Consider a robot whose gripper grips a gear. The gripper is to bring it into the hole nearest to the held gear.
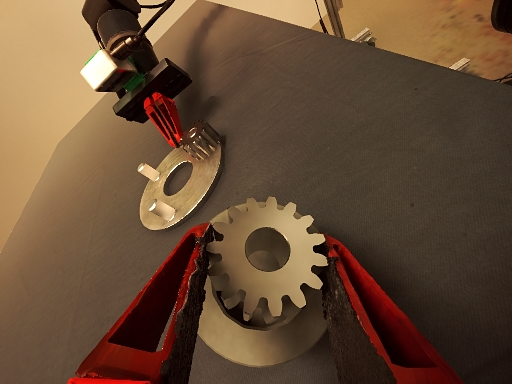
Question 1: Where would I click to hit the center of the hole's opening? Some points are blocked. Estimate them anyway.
(260, 272)

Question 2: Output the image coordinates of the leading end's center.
(262, 267)

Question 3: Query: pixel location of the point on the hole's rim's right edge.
(311, 272)

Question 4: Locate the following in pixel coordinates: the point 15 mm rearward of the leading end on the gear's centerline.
(265, 257)

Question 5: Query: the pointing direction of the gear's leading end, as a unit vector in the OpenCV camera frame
[-0.05, 0.53, 0.84]

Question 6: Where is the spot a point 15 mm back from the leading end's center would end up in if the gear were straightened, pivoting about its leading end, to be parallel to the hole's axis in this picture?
(264, 262)

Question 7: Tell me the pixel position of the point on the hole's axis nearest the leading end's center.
(262, 269)

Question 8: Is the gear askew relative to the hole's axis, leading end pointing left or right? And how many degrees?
Left, 2 degrees

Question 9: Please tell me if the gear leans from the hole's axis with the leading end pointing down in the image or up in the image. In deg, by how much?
Down, 7 degrees

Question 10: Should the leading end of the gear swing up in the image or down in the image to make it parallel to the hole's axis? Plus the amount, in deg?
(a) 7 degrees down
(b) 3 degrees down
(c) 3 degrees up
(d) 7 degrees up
d
